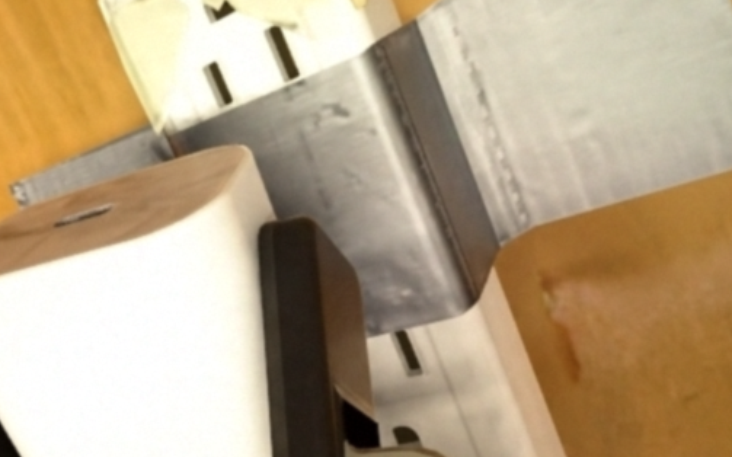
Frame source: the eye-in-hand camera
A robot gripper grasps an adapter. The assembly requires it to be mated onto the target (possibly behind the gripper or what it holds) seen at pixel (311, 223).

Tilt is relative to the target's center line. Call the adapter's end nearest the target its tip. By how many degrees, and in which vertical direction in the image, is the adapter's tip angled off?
7° up
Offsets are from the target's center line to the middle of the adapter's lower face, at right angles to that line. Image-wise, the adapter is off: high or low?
Low
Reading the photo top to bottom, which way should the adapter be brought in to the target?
Toward the top
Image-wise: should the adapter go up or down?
Up
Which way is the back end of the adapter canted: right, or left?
It's canted right.
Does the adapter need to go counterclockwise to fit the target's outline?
Yes
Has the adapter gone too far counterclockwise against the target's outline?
No
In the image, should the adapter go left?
No
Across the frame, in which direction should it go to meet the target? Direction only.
right
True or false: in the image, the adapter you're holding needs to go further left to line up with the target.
False
